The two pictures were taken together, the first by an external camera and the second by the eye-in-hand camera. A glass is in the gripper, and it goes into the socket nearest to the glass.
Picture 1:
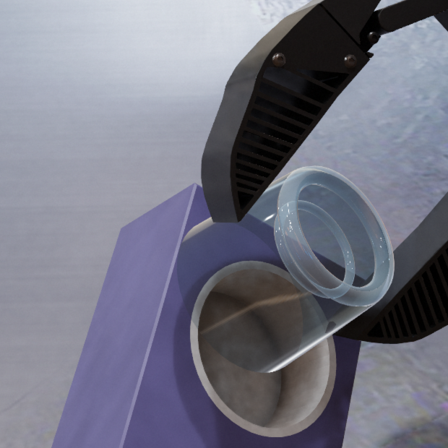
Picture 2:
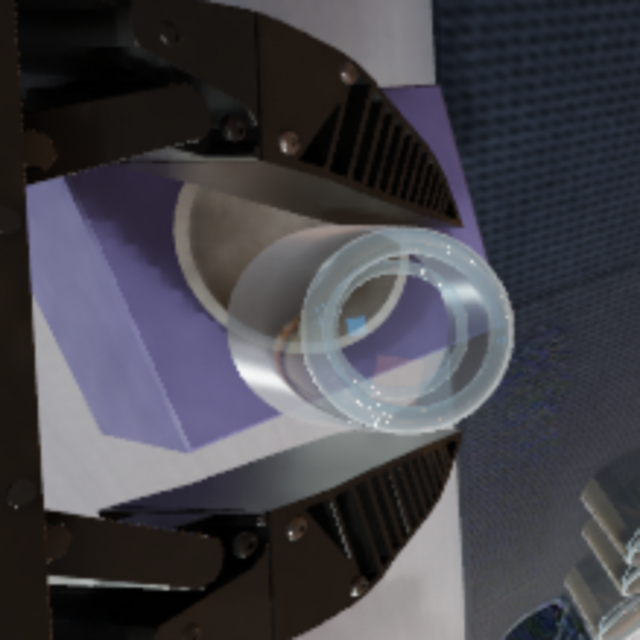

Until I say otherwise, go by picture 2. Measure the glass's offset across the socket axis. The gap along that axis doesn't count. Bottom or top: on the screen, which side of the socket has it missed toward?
bottom
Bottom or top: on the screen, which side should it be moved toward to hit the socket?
top
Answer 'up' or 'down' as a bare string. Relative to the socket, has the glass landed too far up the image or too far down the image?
down
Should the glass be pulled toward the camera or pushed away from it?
pulled
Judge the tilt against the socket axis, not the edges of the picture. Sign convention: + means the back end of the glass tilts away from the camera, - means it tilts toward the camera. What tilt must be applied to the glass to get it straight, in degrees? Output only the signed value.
+12
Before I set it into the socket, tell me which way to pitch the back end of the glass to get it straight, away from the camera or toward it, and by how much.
Away from the camera by 12°
